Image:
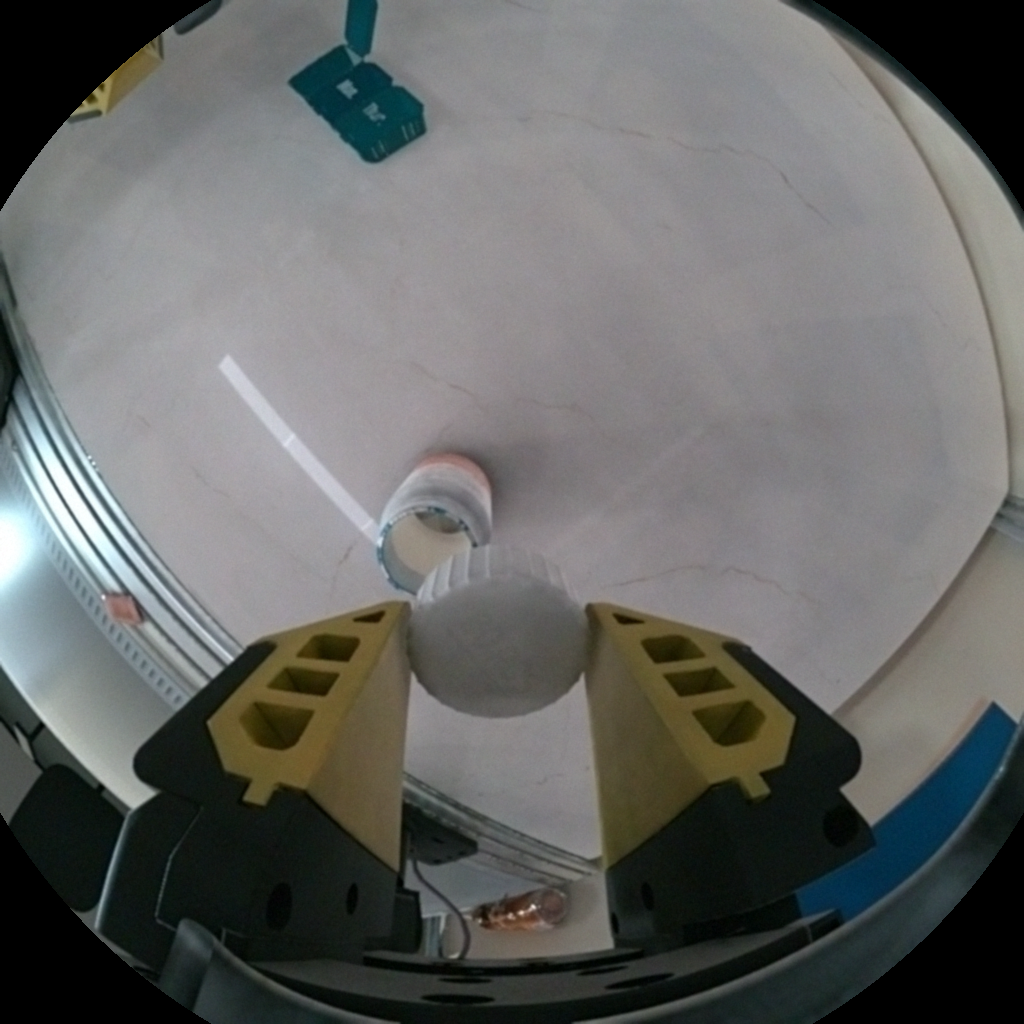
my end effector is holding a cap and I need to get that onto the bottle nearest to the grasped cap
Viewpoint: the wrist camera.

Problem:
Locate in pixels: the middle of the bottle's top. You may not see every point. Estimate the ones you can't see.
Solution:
(427, 556)
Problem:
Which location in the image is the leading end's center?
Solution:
(497, 620)
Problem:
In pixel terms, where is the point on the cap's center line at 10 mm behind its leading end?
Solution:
(498, 643)
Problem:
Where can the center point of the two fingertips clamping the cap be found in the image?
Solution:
(497, 614)
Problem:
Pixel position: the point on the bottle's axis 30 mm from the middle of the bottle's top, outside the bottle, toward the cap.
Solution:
(412, 602)
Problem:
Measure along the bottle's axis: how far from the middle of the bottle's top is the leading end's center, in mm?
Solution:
38.8 mm
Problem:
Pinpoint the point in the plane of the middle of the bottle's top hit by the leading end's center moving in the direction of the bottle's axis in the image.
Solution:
(495, 556)
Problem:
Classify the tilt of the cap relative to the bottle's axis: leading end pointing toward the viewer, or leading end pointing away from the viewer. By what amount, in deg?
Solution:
0°
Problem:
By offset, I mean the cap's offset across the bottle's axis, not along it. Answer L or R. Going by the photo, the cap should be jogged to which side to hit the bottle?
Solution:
L
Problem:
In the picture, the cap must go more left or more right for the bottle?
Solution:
More left
